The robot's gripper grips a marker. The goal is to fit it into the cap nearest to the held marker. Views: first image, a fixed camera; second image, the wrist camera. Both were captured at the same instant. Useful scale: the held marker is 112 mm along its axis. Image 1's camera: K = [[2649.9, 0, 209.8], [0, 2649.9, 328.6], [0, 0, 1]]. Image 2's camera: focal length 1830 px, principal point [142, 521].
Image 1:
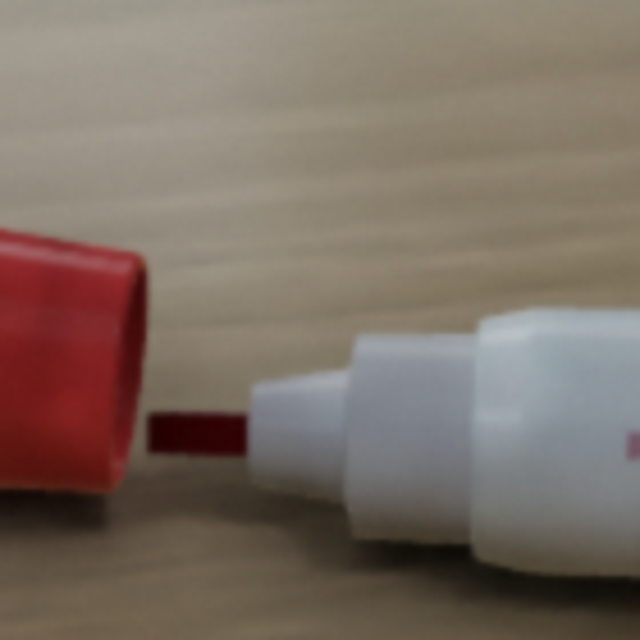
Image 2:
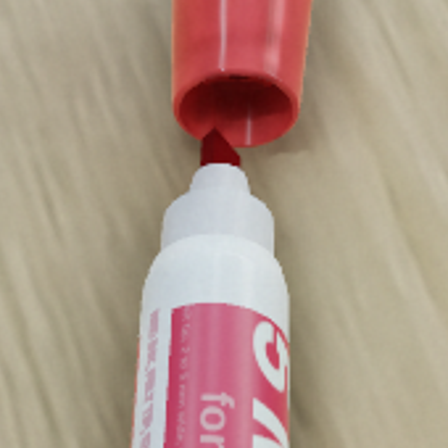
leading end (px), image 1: [150, 432]
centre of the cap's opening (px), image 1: [129, 373]
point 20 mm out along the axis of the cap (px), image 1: [444, 409]
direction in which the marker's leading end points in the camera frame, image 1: [-0.99, -0.02, 0.14]
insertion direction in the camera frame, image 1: [-0.99, -0.11, 0.09]
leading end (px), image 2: [216, 137]
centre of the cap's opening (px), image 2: [235, 110]
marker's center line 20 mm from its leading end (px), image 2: [210, 269]
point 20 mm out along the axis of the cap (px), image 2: [227, 254]
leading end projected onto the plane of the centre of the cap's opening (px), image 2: [217, 125]
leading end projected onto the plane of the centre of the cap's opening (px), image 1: [122, 429]
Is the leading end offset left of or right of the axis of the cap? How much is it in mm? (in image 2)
2.1 mm left
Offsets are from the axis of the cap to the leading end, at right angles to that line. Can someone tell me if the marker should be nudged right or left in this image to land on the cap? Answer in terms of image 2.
It should be nudged right.
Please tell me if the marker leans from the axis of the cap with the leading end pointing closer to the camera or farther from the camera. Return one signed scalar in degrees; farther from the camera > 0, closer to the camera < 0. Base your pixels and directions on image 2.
6
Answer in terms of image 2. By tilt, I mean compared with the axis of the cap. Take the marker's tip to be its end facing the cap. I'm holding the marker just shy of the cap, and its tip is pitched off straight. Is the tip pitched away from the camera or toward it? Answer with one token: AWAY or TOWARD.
AWAY
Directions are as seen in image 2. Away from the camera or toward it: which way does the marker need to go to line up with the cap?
toward
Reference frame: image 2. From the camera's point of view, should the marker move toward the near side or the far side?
Toward the near side.
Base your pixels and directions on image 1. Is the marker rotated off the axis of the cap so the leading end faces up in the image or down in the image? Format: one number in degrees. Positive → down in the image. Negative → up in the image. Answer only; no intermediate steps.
5
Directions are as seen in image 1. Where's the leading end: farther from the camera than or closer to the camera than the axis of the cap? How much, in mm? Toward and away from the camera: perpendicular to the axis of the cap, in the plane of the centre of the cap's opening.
0.2 mm farther
